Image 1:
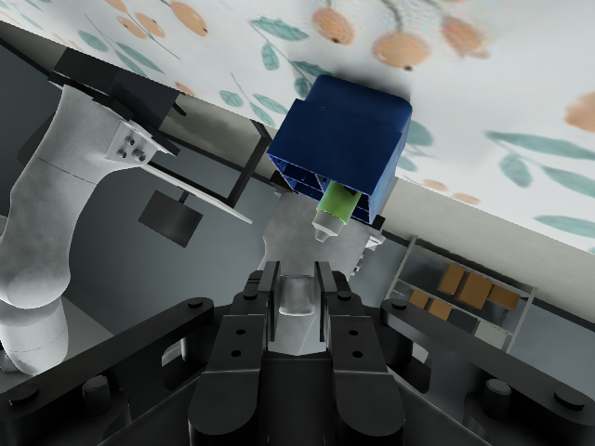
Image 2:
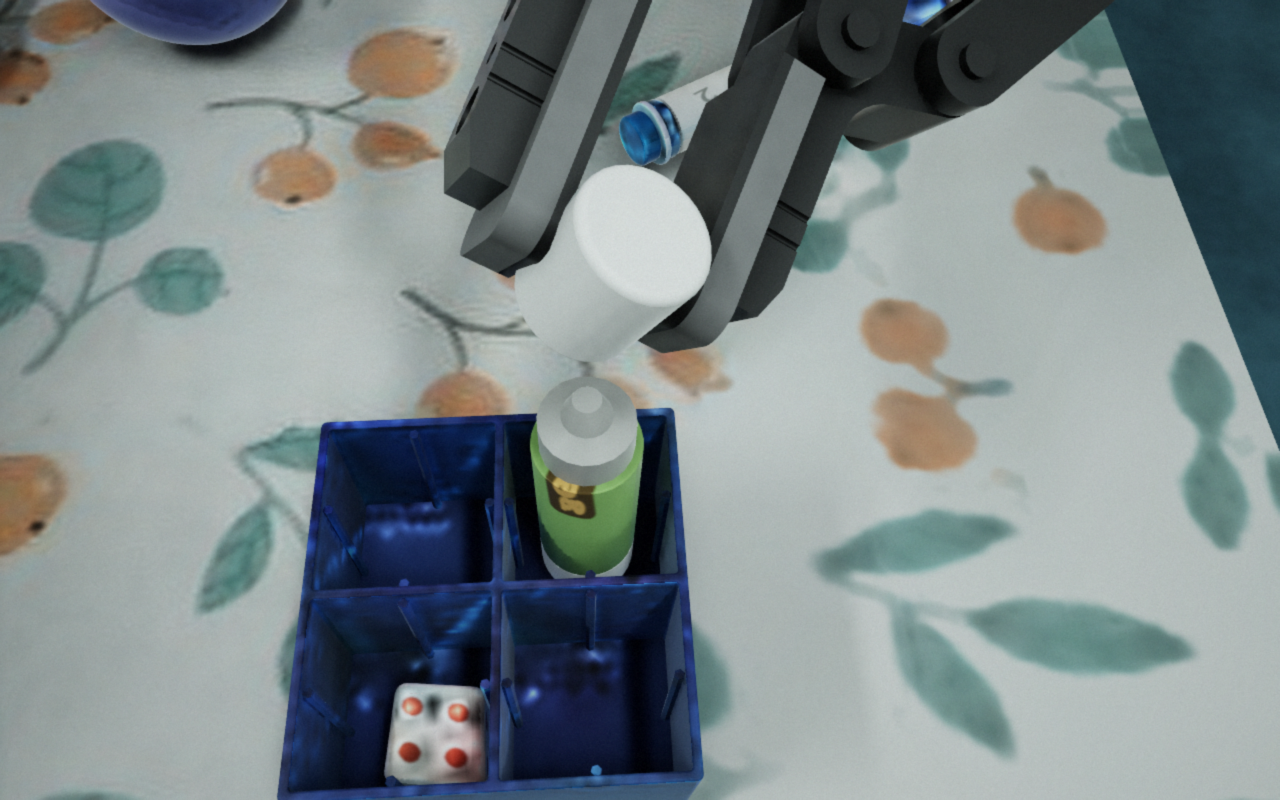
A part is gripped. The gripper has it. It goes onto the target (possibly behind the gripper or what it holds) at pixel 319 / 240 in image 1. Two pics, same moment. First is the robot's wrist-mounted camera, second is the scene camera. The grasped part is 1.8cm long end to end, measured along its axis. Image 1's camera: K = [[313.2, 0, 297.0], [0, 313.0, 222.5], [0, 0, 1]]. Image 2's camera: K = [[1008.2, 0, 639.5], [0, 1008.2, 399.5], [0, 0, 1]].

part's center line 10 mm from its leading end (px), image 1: (296, 295)
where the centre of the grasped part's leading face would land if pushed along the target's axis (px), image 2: (579, 380)
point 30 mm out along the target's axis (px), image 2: (587, 278)
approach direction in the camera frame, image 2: [-0.05, 0.48, 0.88]
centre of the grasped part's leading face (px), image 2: (578, 297)
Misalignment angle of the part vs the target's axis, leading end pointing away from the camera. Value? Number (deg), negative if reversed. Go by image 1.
-1
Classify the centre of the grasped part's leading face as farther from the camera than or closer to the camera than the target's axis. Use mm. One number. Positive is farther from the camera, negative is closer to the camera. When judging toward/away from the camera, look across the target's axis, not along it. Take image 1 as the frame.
-2.8
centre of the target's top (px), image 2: (587, 399)
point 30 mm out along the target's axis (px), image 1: (292, 291)
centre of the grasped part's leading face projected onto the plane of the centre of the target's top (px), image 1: (316, 238)
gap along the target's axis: 21.4 mm
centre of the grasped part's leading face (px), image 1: (297, 275)
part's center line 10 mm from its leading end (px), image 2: (614, 263)
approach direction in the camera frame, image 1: [0.46, -0.88, 0.10]
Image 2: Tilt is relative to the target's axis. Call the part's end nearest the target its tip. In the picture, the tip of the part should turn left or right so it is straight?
right
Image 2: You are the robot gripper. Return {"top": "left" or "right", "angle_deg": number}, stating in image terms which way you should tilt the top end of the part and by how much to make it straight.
{"top": "left", "angle_deg": 26}
